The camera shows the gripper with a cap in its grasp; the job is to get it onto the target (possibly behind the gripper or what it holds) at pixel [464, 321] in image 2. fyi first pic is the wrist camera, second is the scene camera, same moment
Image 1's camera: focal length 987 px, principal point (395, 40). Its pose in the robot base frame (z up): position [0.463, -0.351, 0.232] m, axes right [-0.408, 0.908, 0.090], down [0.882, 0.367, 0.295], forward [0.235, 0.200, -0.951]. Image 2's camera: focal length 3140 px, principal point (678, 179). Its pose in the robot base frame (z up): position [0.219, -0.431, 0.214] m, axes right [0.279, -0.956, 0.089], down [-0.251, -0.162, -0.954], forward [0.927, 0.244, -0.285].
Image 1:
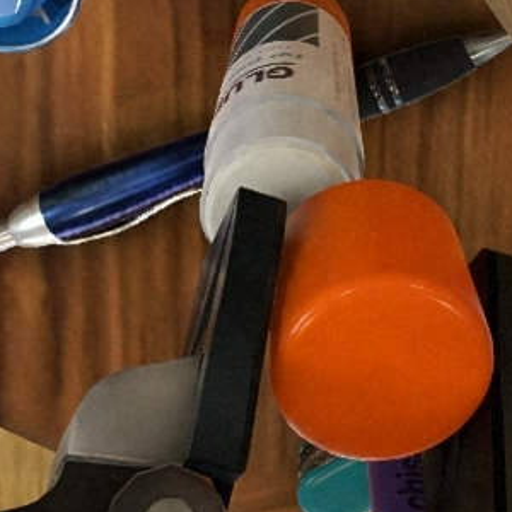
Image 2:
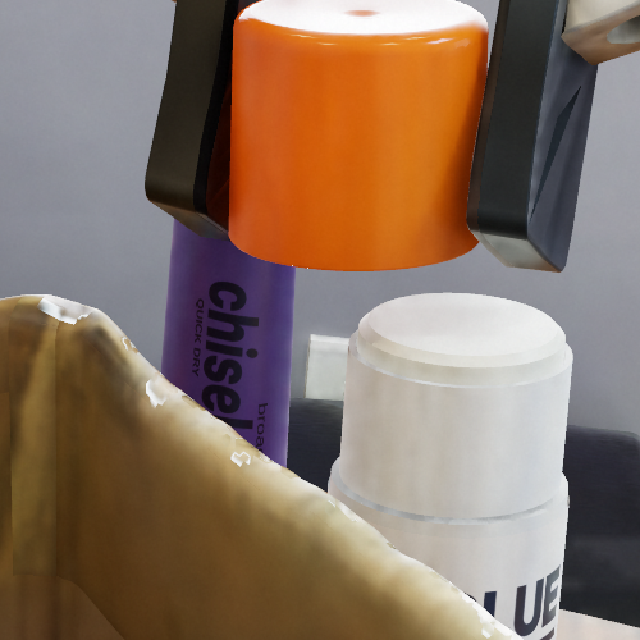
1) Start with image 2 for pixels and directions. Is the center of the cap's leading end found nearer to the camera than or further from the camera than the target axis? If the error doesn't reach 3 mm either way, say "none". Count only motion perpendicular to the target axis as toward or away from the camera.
none
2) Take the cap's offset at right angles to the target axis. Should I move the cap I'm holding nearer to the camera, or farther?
I should move it nearer.
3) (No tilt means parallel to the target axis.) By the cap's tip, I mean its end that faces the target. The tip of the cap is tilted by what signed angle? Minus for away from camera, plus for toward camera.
+2°
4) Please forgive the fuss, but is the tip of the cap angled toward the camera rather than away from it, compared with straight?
Yes
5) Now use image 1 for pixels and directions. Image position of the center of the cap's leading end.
(365, 263)
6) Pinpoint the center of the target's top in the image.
(279, 220)
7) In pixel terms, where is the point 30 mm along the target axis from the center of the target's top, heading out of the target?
(274, 336)
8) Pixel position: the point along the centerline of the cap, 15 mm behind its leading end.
(379, 326)
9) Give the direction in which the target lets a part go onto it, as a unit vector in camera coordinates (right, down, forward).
[-0.09, -0.30, 0.95]
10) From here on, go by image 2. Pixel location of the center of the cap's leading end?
(355, 237)
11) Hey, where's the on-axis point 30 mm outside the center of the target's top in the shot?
(484, 58)
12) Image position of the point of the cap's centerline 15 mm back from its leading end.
(356, 103)
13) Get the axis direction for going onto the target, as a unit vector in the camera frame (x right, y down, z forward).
[-0.09, 0.95, 0.29]
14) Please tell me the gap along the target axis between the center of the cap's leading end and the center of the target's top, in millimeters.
8.2
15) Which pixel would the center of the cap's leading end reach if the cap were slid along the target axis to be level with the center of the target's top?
(351, 307)
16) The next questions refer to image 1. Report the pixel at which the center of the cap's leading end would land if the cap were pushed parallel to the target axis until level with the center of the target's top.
(362, 235)
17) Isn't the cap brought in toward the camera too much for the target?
No
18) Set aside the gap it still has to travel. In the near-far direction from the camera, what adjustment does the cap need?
Move it nearer the camera.
